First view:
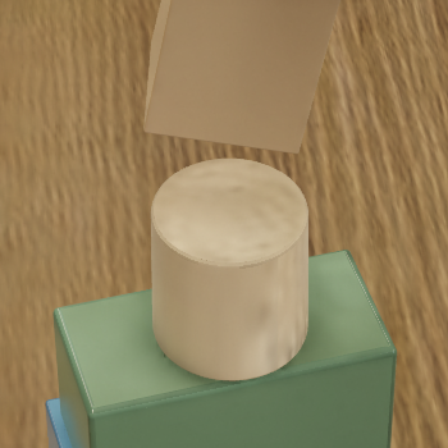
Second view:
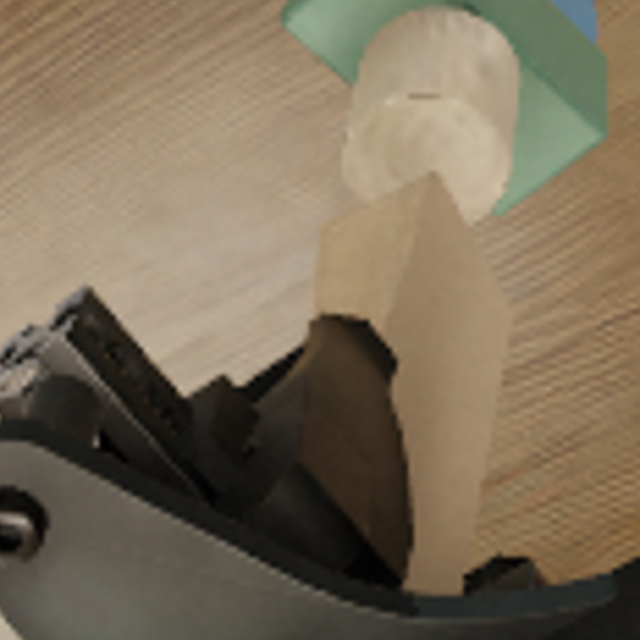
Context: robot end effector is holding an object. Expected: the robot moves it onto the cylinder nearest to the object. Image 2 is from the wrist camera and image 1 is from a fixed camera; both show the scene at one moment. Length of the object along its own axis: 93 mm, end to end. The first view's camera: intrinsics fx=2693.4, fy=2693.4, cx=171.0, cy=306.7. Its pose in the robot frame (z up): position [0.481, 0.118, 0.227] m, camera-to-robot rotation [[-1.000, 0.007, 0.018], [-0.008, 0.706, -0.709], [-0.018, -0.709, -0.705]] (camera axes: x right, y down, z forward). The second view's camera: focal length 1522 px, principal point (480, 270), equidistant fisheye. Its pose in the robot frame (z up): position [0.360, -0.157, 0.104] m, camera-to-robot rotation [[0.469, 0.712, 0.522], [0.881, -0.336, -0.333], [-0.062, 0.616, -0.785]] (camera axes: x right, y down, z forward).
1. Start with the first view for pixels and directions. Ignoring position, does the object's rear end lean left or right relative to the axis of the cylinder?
right

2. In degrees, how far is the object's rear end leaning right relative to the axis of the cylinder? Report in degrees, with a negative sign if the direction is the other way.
10

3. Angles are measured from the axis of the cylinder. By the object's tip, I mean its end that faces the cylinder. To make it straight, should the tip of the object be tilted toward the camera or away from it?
The tip should be tilted 8° toward the camera.

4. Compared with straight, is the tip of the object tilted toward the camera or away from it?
The tip is tilted 8° away from the camera.

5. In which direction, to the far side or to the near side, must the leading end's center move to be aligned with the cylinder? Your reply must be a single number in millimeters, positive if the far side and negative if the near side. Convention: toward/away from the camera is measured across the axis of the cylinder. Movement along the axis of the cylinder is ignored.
1.8

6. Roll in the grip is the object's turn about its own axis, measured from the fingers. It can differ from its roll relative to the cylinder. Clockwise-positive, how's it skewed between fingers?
+8°

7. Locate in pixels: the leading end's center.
(223, 104)

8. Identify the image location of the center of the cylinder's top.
(229, 208)

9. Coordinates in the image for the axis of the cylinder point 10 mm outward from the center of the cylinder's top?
(229, 168)

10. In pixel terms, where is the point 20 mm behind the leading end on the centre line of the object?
(243, 28)

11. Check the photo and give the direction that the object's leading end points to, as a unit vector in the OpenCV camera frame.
[-0.16, 0.59, 0.79]

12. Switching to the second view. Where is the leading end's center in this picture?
(423, 265)

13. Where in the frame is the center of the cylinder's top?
(425, 168)

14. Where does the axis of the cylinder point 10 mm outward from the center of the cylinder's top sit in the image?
(419, 202)

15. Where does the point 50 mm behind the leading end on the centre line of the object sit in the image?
(403, 431)

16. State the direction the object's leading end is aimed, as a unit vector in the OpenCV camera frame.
[0.02, -0.43, 0.90]

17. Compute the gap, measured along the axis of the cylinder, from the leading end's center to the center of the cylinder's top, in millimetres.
26.8 mm

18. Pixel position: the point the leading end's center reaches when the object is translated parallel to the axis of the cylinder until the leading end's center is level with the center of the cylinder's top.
(437, 169)

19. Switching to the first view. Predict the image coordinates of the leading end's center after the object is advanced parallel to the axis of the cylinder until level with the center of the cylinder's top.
(223, 215)
